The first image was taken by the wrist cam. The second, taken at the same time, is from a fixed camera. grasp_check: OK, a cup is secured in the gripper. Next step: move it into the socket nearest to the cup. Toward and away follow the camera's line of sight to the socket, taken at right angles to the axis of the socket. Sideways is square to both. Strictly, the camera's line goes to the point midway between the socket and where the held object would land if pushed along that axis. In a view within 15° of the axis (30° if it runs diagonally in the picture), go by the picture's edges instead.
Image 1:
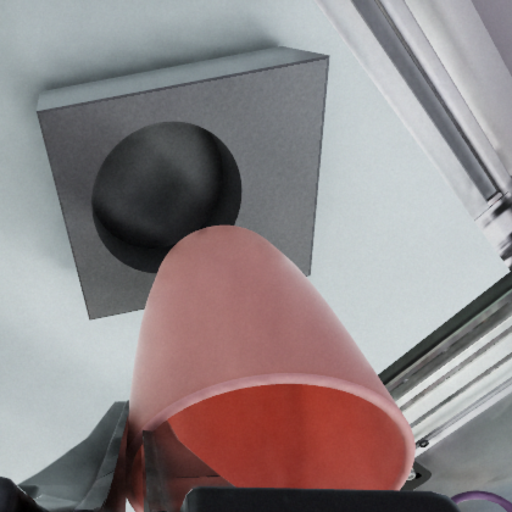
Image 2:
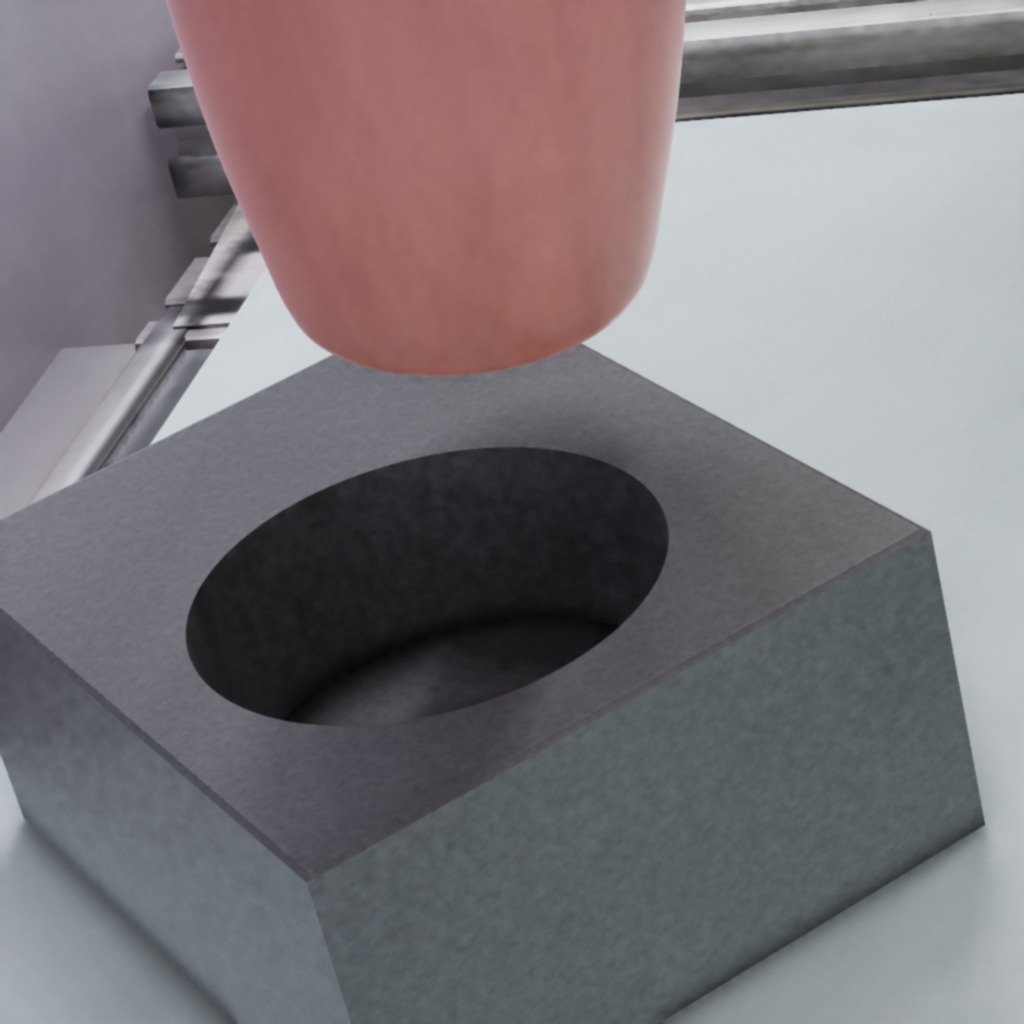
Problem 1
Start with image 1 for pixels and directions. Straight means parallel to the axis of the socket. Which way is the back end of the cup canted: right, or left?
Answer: It's canted left.
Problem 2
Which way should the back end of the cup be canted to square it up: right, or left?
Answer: It should be canted right.
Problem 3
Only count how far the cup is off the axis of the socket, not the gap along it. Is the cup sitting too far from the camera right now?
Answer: Yes
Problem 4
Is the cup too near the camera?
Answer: No
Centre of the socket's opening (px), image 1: [167, 204]
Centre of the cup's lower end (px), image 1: [217, 280]
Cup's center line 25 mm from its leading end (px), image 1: [225, 312]
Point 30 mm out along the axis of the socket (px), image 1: [181, 229]
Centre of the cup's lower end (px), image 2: [468, 276]
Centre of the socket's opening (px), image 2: [425, 578]
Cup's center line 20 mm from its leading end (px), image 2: [452, 160]
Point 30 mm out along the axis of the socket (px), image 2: [377, 401]
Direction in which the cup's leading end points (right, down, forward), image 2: [0.10, 0.79, 0.61]
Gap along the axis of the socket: 34 mm
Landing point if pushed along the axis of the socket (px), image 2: [518, 473]
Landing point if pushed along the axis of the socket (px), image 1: [199, 248]
